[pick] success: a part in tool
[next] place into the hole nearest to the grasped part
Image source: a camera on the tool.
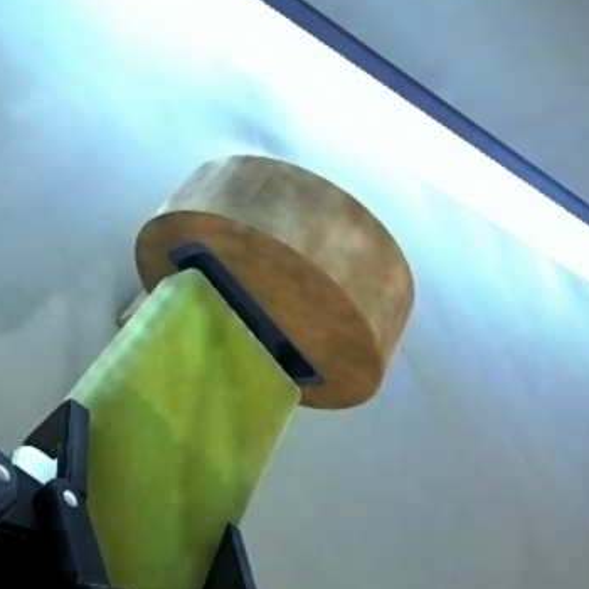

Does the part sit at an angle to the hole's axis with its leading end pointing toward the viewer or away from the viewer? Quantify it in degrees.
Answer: Away, 5.8 degrees
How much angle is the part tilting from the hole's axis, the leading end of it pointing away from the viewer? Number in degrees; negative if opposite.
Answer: +5.8
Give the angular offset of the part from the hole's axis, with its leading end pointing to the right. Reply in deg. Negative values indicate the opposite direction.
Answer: -0.6
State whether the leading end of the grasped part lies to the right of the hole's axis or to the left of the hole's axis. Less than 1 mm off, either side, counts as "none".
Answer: none
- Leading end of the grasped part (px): (234, 333)
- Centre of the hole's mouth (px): (245, 318)
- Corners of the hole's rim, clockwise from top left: (173, 261), (206, 249), (319, 377), (278, 378)
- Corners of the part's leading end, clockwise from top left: (166, 276), (198, 263), (304, 390), (266, 394)
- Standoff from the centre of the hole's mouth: 0.008 m
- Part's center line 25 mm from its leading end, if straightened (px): (200, 384)
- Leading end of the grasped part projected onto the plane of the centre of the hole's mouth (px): (244, 317)
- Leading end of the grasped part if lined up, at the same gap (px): (235, 333)
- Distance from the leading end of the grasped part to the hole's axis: 0.000 m
